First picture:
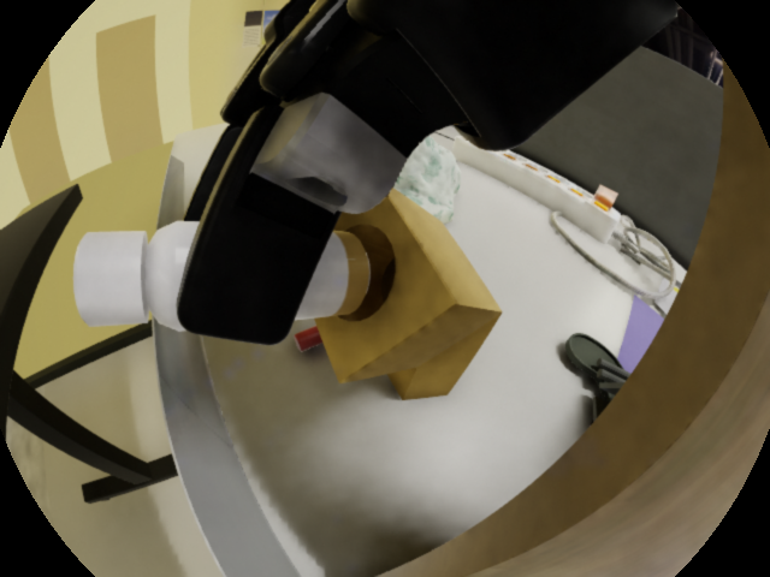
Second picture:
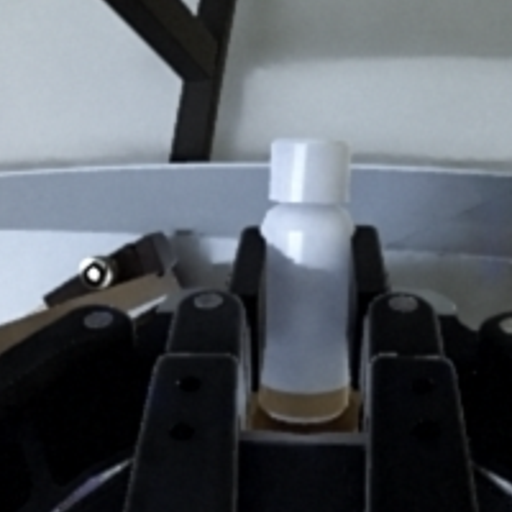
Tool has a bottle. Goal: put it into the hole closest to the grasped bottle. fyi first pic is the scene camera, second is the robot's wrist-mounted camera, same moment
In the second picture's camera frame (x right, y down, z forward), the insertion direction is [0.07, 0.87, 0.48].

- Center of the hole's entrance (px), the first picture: x=354, y=271
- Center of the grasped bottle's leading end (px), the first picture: x=348, y=273
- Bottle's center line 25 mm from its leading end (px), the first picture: x=256, y=274
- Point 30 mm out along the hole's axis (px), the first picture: x=255, y=249
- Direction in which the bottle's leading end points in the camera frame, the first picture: [0.73, -0.04, 0.69]
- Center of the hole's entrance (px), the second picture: x=305, y=417
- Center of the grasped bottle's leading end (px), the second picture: x=303, y=408
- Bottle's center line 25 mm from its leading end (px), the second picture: x=305, y=307
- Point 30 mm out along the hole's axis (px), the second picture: x=293, y=304
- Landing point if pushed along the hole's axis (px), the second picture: x=304, y=416
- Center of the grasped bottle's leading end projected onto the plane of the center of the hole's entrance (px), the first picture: x=354, y=274

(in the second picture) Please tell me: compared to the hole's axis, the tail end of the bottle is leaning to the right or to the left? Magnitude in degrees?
7° right

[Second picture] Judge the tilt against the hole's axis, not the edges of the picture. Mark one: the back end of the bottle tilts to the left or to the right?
right

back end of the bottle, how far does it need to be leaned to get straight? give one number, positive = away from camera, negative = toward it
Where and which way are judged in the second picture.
-12°

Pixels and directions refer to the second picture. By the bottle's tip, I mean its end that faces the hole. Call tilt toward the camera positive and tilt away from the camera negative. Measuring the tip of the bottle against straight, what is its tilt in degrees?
+12°

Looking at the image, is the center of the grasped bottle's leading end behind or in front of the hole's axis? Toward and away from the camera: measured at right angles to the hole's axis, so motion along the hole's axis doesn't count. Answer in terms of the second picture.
Behind

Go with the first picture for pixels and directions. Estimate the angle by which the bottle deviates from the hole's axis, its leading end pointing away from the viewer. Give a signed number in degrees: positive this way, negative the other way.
-9

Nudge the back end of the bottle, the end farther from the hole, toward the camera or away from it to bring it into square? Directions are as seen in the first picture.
Toward the camera
